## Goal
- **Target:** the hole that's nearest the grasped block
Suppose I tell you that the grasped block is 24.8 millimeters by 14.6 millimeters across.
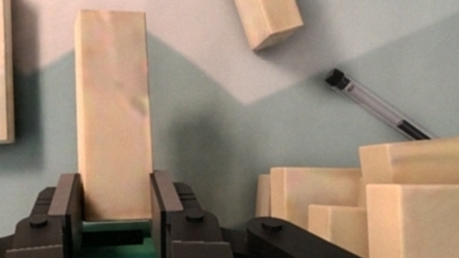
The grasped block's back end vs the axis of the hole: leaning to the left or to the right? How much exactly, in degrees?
0 degrees
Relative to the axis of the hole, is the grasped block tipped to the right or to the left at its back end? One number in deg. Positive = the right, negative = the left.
0
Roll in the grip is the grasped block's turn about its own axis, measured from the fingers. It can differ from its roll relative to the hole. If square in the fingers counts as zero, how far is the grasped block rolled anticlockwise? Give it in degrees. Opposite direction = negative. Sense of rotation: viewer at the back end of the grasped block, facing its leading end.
11
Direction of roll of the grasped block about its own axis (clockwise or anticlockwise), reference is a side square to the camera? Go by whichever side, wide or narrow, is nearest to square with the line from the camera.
anticlockwise
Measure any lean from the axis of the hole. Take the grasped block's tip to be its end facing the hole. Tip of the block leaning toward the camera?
Yes
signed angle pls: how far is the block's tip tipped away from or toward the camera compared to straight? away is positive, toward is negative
-14°
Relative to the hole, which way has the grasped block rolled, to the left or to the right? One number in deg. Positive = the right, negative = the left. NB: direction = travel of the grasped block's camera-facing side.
11
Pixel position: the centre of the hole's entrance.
[107, 238]
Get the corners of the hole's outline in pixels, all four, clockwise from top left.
[72, 232], [141, 229], [145, 244], [69, 247]
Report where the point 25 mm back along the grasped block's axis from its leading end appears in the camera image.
[114, 149]
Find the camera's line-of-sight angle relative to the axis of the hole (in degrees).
70 degrees
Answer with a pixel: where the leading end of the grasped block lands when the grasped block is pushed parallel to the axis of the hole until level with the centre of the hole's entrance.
[117, 237]
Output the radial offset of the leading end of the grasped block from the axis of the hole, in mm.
4 mm
